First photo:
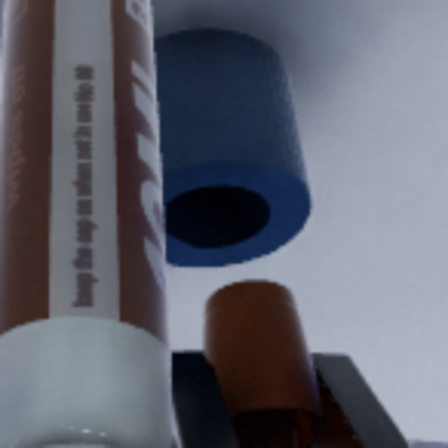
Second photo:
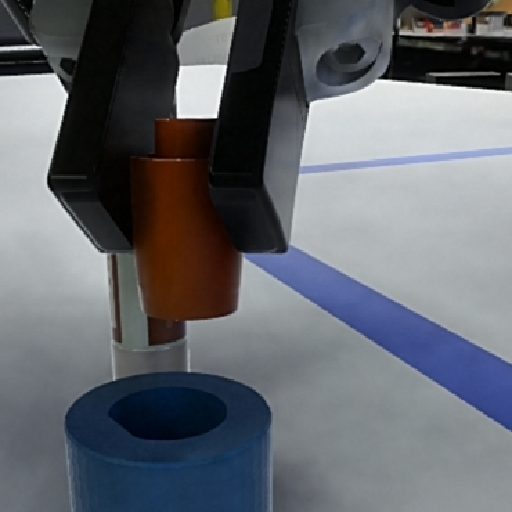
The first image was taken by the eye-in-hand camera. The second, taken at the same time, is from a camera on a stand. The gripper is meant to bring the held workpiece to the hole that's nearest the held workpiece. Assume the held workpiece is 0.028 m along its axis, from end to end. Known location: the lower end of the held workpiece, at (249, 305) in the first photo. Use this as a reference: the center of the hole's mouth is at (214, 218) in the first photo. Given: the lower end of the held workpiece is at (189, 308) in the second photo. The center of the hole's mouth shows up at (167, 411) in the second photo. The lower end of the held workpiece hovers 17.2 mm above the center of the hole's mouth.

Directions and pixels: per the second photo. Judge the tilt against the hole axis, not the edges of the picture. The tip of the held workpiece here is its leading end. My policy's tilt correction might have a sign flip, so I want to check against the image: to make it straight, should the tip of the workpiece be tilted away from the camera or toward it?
The tip should be tilted away from the camera.
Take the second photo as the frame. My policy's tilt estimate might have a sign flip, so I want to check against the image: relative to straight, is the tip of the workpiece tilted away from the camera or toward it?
The tip is tilted toward the camera.
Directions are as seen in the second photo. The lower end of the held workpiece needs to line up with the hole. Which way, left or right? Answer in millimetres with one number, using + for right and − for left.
-4.1
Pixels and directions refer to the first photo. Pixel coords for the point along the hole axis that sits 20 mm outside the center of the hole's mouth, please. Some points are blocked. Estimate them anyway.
(225, 325)
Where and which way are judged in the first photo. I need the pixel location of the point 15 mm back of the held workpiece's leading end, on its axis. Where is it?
(259, 389)
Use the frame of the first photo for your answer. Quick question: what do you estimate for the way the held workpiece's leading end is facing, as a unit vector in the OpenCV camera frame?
[-0.01, -0.84, 0.54]
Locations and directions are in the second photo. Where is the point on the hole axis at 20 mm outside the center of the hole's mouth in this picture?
(162, 291)
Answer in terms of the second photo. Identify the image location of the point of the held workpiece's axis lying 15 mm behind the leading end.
(187, 210)
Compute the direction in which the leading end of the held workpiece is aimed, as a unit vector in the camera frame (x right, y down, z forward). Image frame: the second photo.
[0.03, 0.97, 0.23]
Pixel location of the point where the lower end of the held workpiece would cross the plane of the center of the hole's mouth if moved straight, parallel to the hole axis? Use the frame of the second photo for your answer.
(193, 411)
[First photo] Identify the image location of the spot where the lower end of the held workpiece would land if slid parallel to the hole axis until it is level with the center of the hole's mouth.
(238, 214)
